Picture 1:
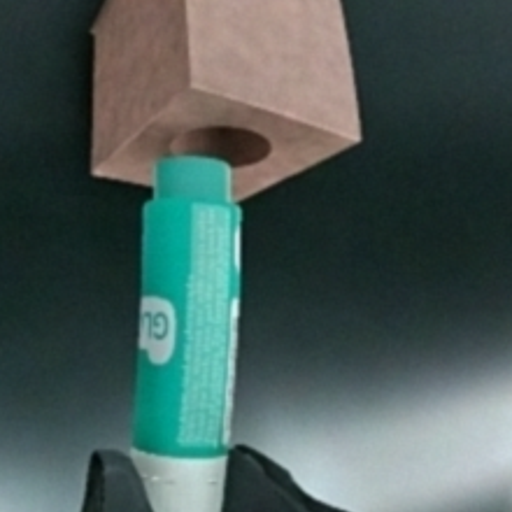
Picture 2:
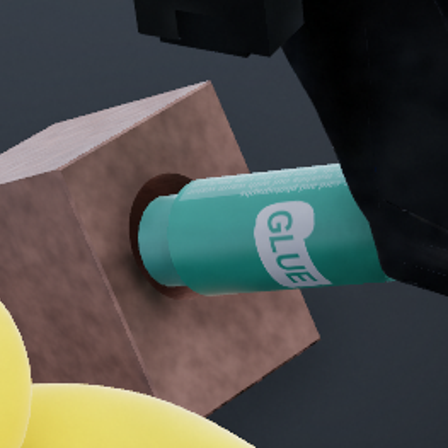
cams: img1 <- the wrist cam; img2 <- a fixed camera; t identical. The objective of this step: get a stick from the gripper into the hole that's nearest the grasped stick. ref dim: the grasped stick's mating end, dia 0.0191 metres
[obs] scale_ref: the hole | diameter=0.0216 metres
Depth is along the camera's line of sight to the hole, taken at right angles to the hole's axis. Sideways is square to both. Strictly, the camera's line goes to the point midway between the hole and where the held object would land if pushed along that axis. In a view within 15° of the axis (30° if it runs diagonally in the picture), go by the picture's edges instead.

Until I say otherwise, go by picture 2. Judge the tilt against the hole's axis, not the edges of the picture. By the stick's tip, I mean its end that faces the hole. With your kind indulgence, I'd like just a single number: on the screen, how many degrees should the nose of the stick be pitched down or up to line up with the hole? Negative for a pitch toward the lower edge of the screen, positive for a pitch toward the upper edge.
-6°
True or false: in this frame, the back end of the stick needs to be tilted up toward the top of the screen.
True
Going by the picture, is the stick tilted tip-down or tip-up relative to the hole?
tip-up
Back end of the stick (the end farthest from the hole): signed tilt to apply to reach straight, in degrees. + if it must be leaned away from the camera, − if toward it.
-5°
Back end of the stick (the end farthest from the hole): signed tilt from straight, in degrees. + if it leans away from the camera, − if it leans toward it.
5°
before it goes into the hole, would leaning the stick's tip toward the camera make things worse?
yes
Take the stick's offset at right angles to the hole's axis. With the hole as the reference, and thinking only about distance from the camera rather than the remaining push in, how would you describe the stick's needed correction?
Further from the camera
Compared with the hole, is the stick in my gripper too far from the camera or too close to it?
It's too close to the camera.
